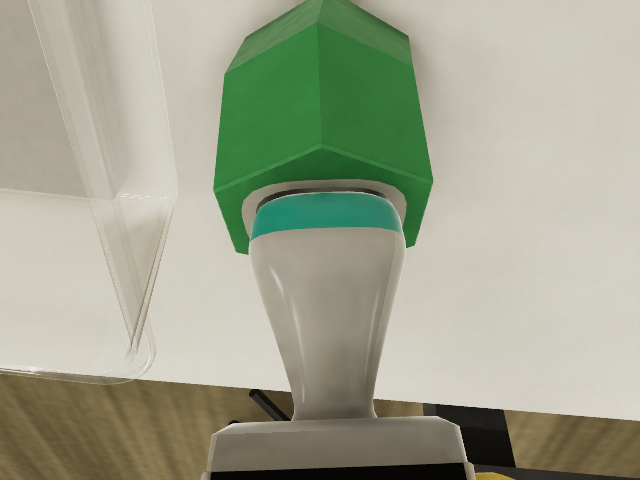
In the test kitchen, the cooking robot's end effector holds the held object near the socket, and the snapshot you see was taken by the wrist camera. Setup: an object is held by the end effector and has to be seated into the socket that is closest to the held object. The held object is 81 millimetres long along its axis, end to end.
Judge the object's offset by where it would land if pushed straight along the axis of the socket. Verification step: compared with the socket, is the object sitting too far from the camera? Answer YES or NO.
NO
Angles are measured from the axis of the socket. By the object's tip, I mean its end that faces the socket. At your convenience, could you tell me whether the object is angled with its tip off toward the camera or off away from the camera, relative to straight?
Toward
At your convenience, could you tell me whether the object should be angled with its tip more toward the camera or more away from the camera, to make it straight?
Away
